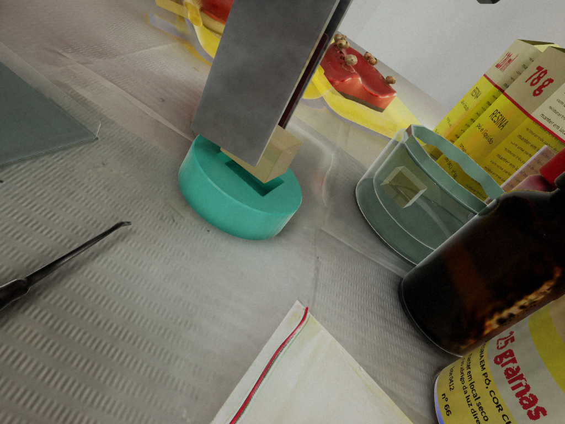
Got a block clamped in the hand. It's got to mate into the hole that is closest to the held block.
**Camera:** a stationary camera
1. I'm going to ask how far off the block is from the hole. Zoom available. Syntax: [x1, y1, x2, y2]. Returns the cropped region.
[190, 110, 310, 230]
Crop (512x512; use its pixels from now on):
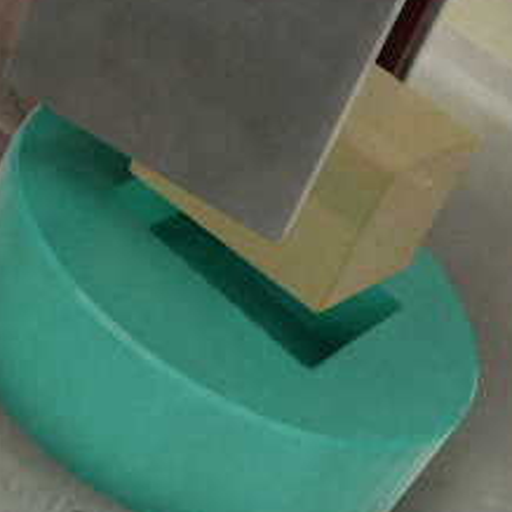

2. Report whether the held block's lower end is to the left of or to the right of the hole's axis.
Left

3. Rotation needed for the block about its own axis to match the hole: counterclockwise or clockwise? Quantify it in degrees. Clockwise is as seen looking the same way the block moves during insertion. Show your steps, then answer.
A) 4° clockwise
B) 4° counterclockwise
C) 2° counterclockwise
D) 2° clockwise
Across its bottom, its midline runs from x=180, y=152 to x=365, y=291
Matched to the hole, that would run from x=178, y=153 to x=367, y=290
So it's rolled about 2° clockwise
=> C

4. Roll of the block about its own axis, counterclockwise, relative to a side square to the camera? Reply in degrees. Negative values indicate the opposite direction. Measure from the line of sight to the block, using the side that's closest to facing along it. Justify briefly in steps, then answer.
Across its bottom, its midline runs from x=180, y=152 to x=365, y=291
Square to the camera, that would run from x=162, y=165 to x=379, y=275
So it's rolled about 21° clockwise
=> -21

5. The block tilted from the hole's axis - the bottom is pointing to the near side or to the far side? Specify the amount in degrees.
Near side, 1°

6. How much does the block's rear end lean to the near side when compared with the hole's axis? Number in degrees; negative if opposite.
-1

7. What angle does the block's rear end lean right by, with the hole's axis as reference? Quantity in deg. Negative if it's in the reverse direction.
-6
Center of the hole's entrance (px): x=261, y=251
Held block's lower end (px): x=271, y=221
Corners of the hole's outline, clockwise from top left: x=104, y=190, x=219, y=146, x=404, y=306, x=309, y=370
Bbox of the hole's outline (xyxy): [104, 146, 404, 370]
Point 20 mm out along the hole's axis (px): x=378, y=70
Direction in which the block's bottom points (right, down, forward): [-0.44, 0.73, 0.52]
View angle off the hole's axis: 60°
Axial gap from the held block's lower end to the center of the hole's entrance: 3.6 mm
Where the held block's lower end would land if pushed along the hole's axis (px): x=251, y=252
